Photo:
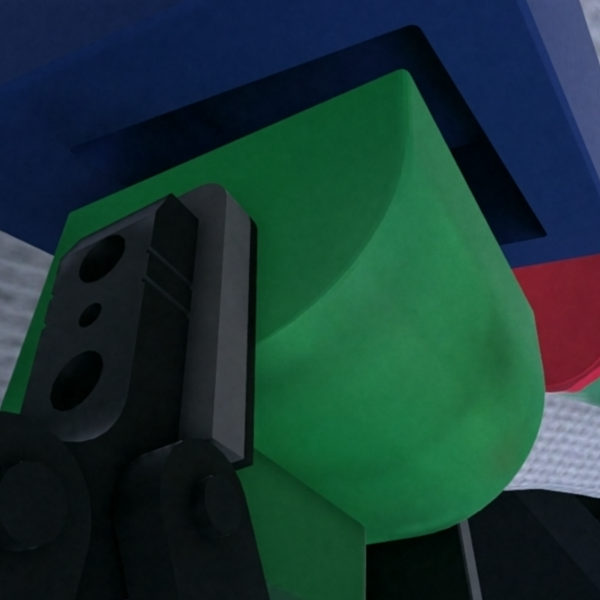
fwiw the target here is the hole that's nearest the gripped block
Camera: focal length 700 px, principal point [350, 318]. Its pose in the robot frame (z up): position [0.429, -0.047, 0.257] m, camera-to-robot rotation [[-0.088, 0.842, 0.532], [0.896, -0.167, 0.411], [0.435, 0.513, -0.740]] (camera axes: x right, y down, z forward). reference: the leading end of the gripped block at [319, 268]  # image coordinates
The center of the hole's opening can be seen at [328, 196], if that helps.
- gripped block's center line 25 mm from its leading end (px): [311, 388]
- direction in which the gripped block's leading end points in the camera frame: [0.02, -0.81, 0.59]
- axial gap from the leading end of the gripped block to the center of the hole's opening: 13 mm
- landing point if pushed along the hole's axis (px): [323, 205]
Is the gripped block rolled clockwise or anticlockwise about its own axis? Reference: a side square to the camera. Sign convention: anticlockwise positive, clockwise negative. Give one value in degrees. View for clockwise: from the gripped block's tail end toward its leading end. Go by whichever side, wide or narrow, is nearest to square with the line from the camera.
32
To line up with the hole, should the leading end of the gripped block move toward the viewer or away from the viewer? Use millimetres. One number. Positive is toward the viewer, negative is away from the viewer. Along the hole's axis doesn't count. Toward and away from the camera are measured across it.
4
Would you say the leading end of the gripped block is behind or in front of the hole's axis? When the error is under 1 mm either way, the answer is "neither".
behind
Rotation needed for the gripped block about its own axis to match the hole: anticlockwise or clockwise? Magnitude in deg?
1 degree anticlockwise
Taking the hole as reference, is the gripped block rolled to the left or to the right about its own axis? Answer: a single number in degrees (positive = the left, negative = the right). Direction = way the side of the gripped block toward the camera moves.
-1
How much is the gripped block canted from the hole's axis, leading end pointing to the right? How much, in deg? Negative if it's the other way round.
0
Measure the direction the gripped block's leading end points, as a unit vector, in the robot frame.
[-0.37, 0.39, -0.84]
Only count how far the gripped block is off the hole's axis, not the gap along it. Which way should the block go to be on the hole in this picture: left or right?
right
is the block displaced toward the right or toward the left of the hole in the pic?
toward the left
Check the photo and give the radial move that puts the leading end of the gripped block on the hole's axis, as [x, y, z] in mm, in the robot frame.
[-2.8, -0.2, 2.3]
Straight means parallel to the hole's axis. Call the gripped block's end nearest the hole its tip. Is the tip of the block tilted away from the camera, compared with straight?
Yes
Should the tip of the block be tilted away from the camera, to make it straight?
No
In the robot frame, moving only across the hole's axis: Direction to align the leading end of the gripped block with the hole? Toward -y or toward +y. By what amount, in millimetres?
0 mm
